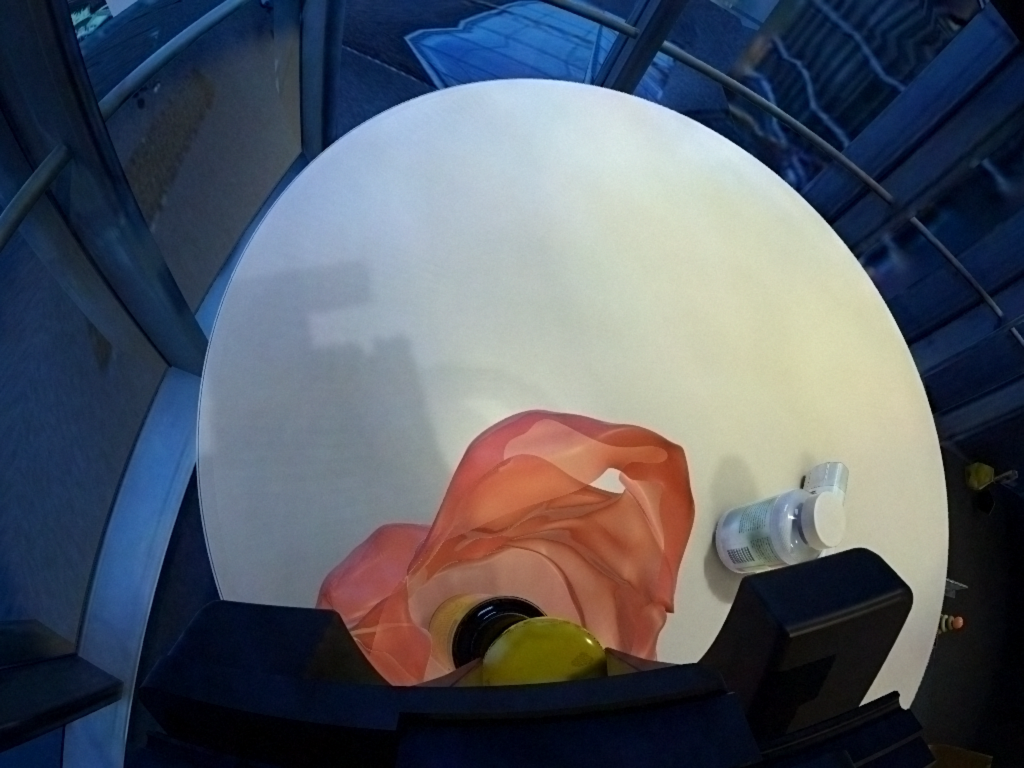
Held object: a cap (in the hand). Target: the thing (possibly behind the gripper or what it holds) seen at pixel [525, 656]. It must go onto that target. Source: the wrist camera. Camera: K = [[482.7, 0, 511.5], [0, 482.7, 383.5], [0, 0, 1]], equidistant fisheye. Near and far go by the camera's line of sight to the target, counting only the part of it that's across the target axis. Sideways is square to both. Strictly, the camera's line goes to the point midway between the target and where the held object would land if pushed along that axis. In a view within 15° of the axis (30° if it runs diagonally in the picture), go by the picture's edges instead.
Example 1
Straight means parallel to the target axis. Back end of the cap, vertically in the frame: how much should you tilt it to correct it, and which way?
10°, up

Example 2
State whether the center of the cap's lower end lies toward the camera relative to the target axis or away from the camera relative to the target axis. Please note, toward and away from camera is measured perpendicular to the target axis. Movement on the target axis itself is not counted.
Toward

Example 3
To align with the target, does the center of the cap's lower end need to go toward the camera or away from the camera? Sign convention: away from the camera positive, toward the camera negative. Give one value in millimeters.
5.5

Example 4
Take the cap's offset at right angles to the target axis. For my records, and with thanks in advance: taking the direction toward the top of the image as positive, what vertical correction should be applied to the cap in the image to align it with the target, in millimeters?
+3.3 mm

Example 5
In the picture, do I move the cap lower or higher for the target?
Move it higher in the picture.

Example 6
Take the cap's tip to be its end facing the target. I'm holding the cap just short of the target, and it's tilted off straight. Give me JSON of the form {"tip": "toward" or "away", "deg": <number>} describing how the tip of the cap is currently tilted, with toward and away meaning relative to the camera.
{"tip": "away", "deg": 18}

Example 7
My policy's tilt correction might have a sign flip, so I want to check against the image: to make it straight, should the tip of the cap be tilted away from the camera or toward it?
The tip should be tilted toward the camera.

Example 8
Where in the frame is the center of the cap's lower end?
[545, 673]

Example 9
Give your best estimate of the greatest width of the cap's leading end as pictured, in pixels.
122 px

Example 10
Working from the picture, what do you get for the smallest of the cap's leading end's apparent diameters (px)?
111 px

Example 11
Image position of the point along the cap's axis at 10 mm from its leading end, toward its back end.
[545, 680]

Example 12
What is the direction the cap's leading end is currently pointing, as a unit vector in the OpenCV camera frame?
[0.05, 0.37, 0.93]

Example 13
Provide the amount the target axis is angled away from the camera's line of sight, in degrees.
21°

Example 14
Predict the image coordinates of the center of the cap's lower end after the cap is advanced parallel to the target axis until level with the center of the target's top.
[510, 658]
